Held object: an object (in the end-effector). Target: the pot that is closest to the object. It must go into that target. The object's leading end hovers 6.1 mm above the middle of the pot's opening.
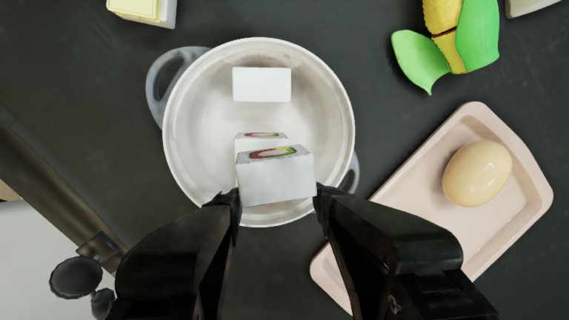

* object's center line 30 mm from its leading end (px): (276, 177)

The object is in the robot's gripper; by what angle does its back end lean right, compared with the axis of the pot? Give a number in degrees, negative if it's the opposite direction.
-1
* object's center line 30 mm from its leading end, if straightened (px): (277, 180)
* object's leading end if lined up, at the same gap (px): (263, 142)
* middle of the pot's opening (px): (263, 140)
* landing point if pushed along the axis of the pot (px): (271, 162)

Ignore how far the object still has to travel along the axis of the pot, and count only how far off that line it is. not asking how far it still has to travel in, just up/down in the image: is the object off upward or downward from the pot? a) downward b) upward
a

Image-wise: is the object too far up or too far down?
Too far down

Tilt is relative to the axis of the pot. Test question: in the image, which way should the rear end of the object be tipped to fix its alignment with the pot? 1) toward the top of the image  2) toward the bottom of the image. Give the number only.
2

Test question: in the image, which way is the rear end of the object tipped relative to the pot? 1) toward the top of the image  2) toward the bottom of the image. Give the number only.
1
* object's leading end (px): (271, 164)

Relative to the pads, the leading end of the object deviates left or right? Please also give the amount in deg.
left, 1°

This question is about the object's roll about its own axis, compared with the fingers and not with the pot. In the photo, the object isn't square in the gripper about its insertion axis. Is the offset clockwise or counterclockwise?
Counterclockwise
